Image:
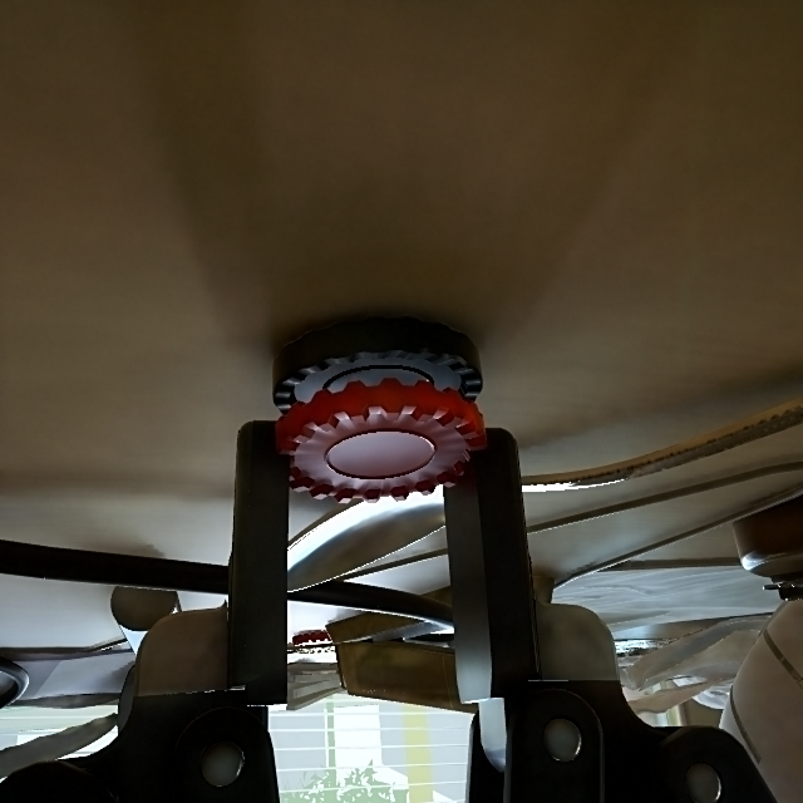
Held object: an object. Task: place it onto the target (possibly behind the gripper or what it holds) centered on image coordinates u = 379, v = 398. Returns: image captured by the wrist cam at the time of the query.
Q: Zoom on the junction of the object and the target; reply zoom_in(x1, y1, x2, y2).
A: zoom_in(190, 170, 570, 550)
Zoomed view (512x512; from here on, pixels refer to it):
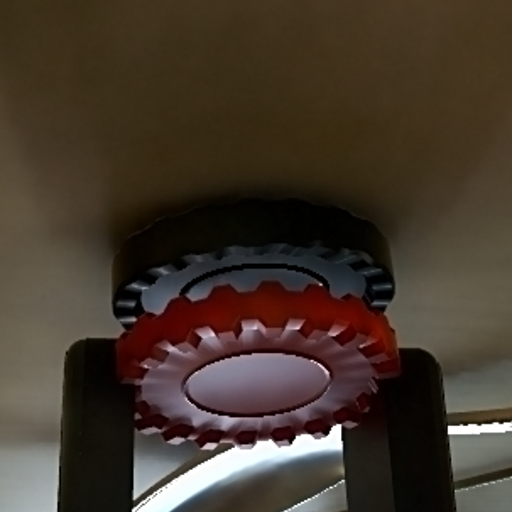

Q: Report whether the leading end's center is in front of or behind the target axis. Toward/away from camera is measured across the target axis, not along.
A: behind

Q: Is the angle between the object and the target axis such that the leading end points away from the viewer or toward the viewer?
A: away

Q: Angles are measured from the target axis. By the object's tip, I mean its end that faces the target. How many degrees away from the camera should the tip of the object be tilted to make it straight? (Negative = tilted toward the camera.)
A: -7°

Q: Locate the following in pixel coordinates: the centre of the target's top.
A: (255,308)

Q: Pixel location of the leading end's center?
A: (254,353)

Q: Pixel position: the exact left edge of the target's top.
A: (112,319)

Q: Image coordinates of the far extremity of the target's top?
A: (258,358)

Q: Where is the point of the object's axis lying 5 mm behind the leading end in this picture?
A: (258,393)

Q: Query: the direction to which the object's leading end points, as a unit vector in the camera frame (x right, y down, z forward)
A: [-0.09, -0.87, 0.49]

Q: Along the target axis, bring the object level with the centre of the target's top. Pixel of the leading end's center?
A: (252,315)
